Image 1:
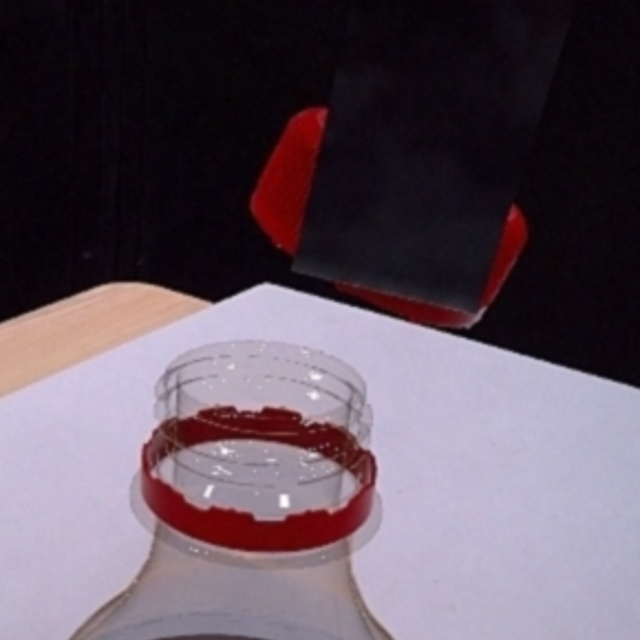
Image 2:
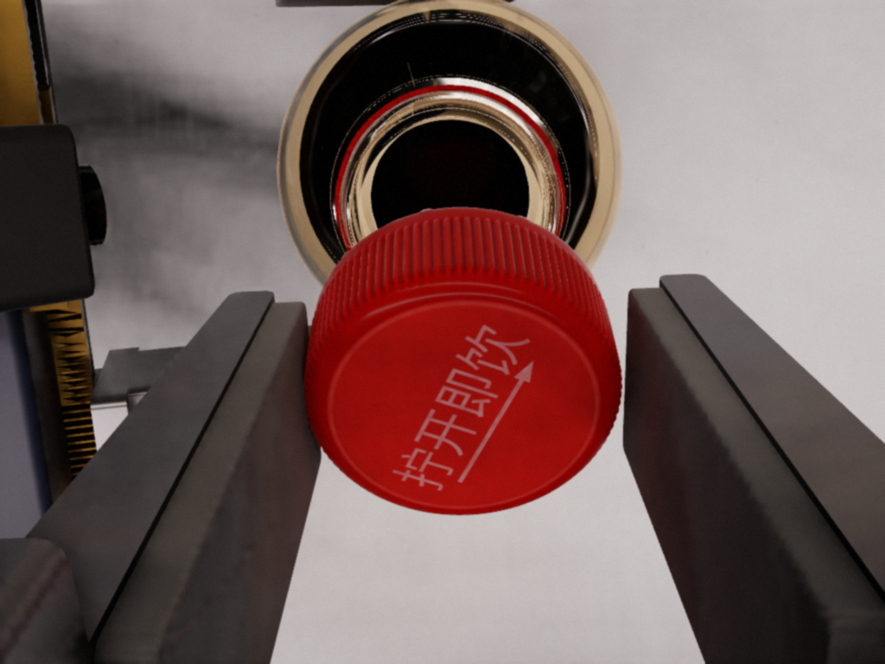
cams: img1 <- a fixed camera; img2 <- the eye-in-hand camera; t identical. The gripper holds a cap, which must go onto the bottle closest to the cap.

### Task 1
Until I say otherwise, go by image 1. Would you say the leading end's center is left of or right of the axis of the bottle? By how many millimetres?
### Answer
10.4 mm right

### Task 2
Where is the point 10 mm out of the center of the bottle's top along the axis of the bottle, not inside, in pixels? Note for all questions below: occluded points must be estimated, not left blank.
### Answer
[271, 302]

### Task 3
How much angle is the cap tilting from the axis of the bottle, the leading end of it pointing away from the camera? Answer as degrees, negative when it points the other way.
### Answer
1.3

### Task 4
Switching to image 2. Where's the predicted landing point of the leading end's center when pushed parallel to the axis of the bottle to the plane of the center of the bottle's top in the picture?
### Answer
[458, 299]

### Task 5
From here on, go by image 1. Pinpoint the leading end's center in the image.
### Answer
[364, 258]

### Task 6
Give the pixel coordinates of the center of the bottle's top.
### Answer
[265, 378]

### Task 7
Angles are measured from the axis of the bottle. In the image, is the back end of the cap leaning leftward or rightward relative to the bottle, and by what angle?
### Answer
Rightward, 21.2°

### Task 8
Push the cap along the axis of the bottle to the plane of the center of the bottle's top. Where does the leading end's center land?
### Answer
[349, 387]

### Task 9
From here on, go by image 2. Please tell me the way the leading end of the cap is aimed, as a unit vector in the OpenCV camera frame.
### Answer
[-0.01, -0.58, 0.81]

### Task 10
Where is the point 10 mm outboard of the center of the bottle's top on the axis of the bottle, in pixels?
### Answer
[450, 225]

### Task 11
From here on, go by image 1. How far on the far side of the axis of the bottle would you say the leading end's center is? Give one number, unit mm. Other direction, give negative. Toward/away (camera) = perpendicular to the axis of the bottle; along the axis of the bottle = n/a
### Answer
-0.3

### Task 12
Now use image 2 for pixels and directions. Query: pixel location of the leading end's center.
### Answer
[459, 334]

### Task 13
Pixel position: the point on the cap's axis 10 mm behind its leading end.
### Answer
[462, 396]

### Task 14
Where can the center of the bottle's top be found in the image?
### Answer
[450, 214]

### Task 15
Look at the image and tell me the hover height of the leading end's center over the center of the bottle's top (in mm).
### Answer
16.7
